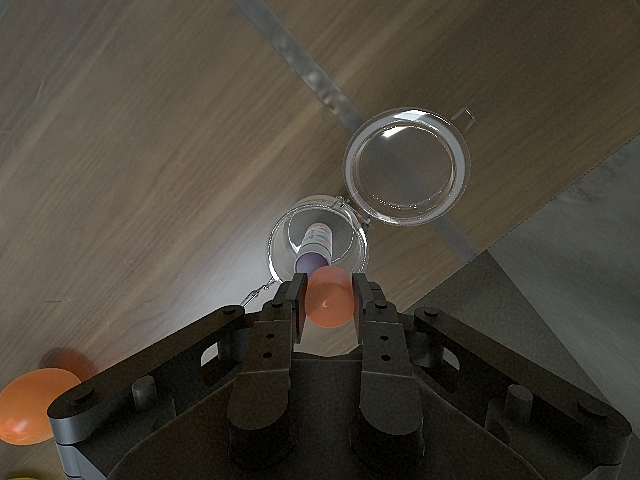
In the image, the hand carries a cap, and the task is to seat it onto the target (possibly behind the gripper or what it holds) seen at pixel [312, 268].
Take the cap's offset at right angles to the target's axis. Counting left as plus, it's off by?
-12.7 mm
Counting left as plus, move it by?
12.7 mm
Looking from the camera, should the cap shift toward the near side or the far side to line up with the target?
Near side
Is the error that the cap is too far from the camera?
Yes
